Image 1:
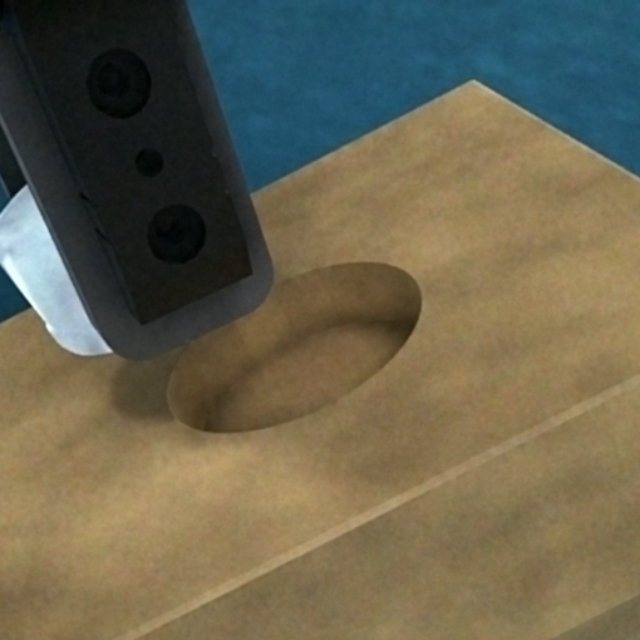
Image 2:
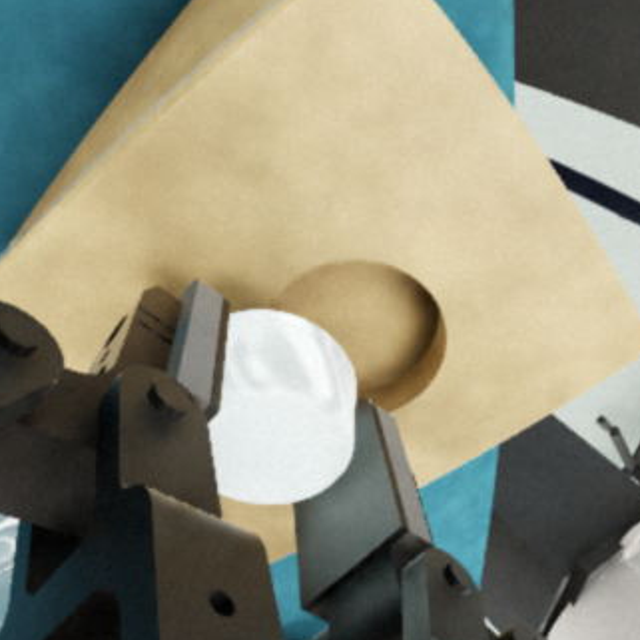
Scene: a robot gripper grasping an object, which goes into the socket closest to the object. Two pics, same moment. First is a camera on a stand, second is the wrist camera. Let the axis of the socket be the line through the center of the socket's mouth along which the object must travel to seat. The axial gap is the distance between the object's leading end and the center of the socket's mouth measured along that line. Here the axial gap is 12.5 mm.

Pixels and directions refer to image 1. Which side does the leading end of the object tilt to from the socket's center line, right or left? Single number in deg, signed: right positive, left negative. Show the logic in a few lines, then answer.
Leading end at (158, 277)
10 mm back along its center line: (116, 217)
If it were straight, that would be at (121, 213)
The difference has a component of 6.8 px left
At about 7.67 px/mm, that's 6.8 / 7.67 = 0.9 mm
Its tail end leans asin(0.9 / 10) = 5° that way, so its leading end points right
Answer: 5

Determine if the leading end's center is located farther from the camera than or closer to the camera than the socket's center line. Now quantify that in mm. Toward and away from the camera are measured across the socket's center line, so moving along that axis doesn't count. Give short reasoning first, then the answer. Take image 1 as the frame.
Image 1: leading end at (158, 277), socket at (290, 342)
Image 2: leading end at (267, 381), socket at (352, 345)
Let g be the gap along the axis, d the offset away from image 1's camera, and s the offset to the right in image 1
s ≈ -11.8 mm
In image 1 it looks 15.7 mm out along the axis: 0.89 g + 0.46 d + 0.02 s = 15.7
In image 2 it looks 5.3 mm out along the axis: 0.55 g - 0.68 d - 0.48 s = 5.3
Solving: g = 12.4 mm, d = 10.6 mm
Answer: Farther, 10.6 mm
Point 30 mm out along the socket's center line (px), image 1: (189, 138)
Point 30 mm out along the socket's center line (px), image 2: (359, 447)
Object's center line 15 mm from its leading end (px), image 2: (256, 438)
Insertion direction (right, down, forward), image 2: [0.11, -0.53, 0.84]
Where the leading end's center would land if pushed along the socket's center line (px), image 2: (271, 344)
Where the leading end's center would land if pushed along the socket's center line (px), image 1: (199, 351)

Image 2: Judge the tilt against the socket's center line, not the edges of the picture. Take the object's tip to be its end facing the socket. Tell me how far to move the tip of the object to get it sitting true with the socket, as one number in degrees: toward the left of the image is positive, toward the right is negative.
4°

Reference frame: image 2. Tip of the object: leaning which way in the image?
Right
